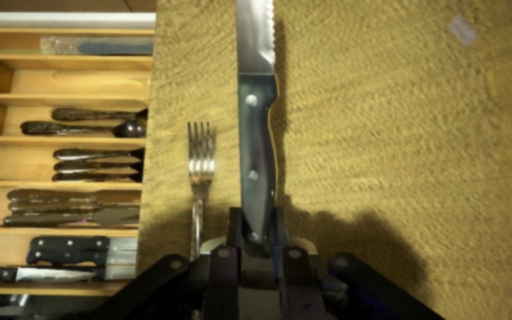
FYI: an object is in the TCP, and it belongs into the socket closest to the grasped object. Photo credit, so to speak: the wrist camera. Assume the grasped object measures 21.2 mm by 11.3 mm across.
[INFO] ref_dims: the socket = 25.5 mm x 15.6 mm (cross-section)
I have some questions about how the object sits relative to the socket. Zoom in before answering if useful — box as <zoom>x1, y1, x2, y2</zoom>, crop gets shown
<zoom>150, 120, 350, 320</zoom>
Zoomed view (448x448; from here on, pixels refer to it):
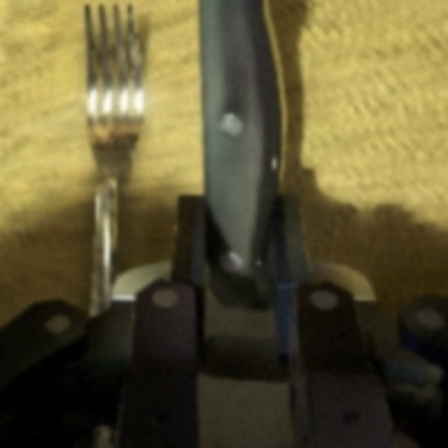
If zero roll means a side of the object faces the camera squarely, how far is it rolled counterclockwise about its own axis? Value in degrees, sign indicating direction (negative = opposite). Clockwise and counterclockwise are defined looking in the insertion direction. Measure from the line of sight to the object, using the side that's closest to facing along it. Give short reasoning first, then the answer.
Across its leading end, its midline runs from [223, 297] to [274, 303]
Square to the camera, that would run from [222, 300] to [275, 300]
So it's rolled about 9° clockwise
Answer: -9
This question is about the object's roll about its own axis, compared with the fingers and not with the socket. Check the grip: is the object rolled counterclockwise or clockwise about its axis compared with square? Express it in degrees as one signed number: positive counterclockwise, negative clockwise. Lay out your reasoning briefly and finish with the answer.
Across its leading end, its midline runs from [223, 297] to [274, 303]
Square in the fingers, that would run from [222, 301] to [275, 299]
So it's rolled about 11° clockwise
Answer: -11
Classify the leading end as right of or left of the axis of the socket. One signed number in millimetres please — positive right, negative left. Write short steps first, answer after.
Leading end at [248, 300], socket at [248, 357]
Gap along the axis ≈ 13.5 mm
Pushed straight in, it lands at [250, 339]
Its miss has a component of 2.6 px right
Scale that way ≈ 3.63 px/mm
Offset = 2.6 / 3.63 = 0.7 mm
Answer: +0.7
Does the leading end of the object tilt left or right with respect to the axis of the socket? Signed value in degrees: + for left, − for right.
+1
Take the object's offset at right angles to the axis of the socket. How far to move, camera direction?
6.8 mm toward the camera.
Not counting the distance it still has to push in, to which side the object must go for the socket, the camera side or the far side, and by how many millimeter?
To the camera side, 6.8 mm.
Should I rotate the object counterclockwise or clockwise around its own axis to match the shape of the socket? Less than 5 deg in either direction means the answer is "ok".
ok
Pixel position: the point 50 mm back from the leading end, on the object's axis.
[247, 136]
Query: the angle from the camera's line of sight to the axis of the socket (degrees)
45 deg
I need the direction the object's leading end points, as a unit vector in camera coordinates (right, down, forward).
[0.01, 0.92, 0.39]
